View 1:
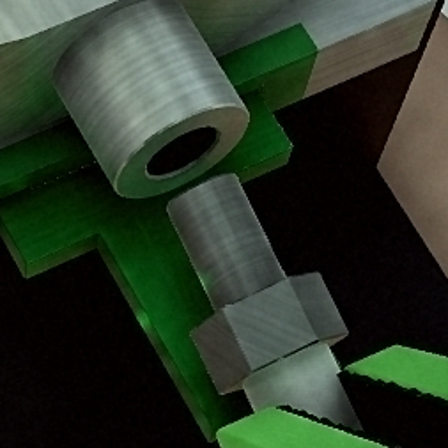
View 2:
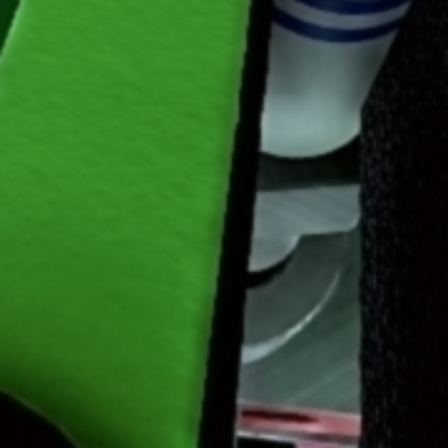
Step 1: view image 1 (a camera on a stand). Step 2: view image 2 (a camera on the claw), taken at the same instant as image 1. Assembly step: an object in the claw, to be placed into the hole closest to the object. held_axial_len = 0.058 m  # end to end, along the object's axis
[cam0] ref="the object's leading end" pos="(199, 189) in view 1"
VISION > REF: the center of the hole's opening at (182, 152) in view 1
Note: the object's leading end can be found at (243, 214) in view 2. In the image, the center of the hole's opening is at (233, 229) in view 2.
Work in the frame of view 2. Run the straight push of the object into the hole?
No. Tilt the object's rear end 3° left and 10° down in the image, pivoting on its leading end. Then slide it straight in.

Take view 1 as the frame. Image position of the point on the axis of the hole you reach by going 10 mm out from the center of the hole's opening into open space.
(220, 215)

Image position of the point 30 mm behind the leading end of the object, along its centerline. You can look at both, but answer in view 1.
(301, 400)

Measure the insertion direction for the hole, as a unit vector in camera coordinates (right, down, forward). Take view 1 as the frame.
[-0.47, -0.83, 0.31]

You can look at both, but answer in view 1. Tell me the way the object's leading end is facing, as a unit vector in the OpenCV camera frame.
[-0.42, -0.89, 0.15]

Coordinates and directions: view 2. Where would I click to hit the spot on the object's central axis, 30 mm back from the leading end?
(303, 36)

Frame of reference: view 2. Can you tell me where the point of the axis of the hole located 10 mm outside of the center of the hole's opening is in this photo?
(241, 204)

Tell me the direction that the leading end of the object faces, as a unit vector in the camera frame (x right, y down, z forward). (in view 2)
[-0.19, 0.55, 0.82]

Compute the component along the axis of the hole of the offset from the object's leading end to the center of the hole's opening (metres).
0.0056 m

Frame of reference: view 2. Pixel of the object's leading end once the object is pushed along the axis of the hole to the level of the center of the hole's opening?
(238, 227)

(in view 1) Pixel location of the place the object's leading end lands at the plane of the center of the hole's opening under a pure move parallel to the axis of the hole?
(179, 154)

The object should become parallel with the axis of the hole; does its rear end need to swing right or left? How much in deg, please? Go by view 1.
right, 5°
